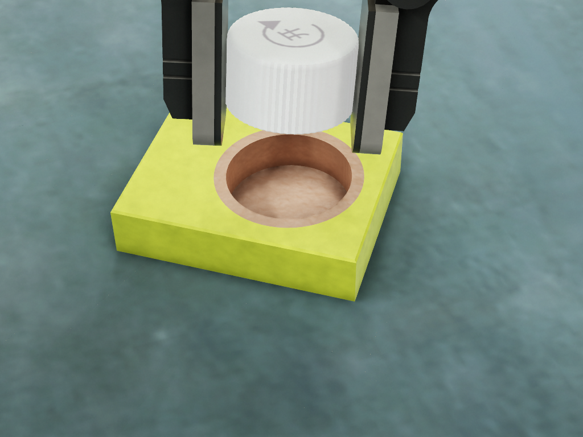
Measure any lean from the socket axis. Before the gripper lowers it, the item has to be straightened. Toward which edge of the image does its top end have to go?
Left
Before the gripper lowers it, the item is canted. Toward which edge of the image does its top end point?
Right
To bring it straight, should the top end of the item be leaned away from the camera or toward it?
Lean it 9.3 degrees toward the camera.
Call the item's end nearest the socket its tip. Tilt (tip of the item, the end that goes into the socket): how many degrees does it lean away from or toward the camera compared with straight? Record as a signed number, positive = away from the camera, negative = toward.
-9.3°
